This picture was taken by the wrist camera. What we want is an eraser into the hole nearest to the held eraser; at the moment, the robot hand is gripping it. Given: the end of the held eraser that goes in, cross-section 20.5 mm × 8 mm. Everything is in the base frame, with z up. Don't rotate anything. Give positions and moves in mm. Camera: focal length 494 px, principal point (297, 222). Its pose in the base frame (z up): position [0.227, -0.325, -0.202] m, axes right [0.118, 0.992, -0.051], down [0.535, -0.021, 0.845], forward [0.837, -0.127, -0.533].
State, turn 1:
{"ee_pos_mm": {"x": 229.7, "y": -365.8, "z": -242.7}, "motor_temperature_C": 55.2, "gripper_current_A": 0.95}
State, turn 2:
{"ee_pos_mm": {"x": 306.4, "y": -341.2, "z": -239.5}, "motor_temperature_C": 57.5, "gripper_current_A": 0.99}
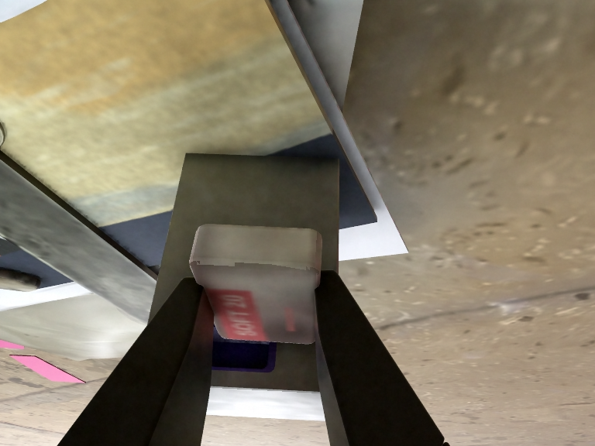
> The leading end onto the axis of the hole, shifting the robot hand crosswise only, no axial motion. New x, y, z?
{"x": 305.2, "y": -352.2, "z": -236.6}
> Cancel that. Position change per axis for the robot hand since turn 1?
{"x": 76.7, "y": 24.6, "z": 3.2}
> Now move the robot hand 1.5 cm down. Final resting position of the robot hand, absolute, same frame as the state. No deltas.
{"x": 306.4, "y": -341.2, "z": -254.5}
